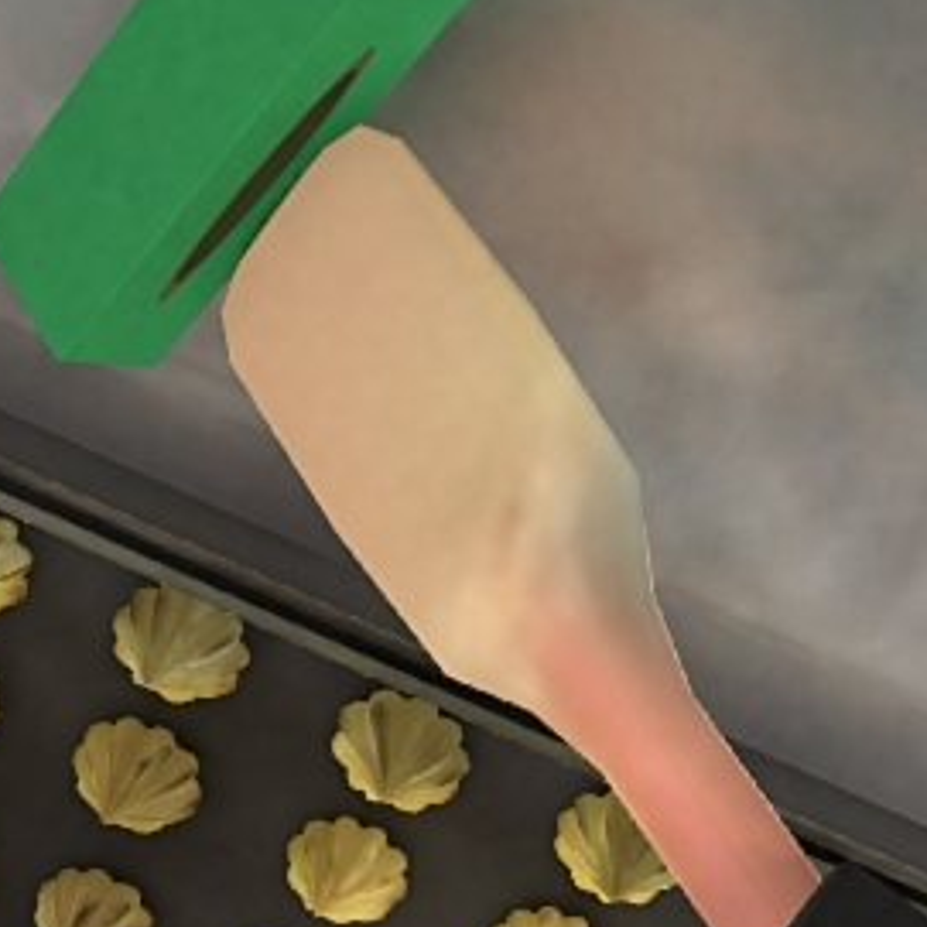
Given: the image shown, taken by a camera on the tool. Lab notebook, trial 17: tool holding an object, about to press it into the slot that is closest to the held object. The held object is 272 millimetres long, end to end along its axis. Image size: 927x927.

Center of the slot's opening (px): [261, 181]
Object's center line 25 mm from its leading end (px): [348, 307]
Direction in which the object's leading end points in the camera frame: [-0.54, -0.74, 0.40]
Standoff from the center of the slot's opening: 4 mm
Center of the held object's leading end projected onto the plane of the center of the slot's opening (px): [269, 193]
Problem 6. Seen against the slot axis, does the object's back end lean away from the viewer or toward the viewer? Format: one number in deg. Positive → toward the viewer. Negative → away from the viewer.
9.6
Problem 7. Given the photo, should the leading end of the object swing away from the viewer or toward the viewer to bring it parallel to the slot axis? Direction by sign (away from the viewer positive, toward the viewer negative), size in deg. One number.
-9.6
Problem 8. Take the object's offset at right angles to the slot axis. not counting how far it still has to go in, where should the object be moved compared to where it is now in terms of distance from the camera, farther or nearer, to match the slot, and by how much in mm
nearer, 4 mm
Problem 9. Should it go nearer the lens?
Yes
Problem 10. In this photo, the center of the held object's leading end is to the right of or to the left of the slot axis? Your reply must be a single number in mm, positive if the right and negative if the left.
0
